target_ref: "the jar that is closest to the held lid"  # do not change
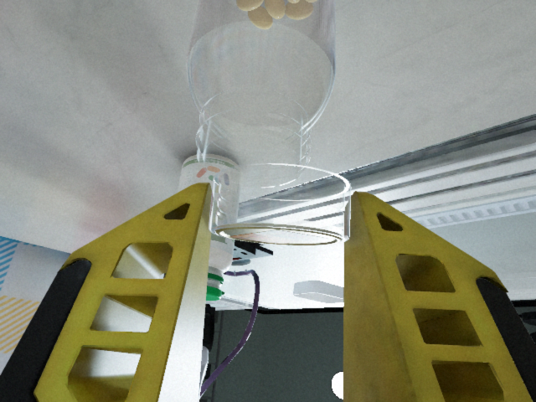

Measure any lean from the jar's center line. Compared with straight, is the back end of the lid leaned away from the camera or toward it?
Away from the camera
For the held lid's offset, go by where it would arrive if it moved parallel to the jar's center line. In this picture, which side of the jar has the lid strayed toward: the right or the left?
It has strayed toward the right.
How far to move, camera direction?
3.2 mm away from the camera.
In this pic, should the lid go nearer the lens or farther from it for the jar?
Farther
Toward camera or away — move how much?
3.2 mm away from the camera.
